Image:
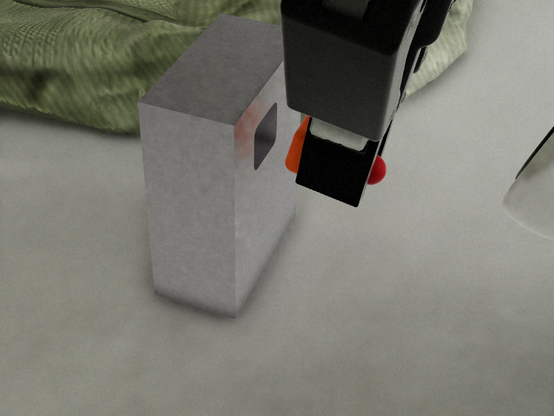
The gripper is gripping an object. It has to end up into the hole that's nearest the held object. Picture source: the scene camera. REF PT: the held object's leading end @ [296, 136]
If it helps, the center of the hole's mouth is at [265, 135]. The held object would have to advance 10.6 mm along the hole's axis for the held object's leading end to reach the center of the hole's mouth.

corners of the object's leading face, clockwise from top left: [312, 103], [299, 139], [280, 168], [293, 132]
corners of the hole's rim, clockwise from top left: [277, 98], [276, 141], [253, 174], [254, 130]
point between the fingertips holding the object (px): [335, 172]
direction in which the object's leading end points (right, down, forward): [-0.90, -0.42, 0.10]
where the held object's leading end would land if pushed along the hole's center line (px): [266, 128]
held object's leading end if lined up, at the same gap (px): [296, 143]
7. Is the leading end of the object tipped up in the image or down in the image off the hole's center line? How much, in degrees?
up, 10°
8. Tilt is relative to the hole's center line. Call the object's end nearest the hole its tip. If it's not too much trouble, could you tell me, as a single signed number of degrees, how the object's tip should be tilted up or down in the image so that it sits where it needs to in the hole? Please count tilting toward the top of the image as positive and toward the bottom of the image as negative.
-10°
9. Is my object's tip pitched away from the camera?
No.
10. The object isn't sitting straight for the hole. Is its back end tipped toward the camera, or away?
Away
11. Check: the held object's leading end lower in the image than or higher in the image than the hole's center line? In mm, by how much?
higher, 2.4 mm
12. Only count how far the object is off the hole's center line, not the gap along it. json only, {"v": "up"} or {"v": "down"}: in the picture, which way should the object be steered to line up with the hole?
{"v": "down"}
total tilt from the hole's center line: 13°
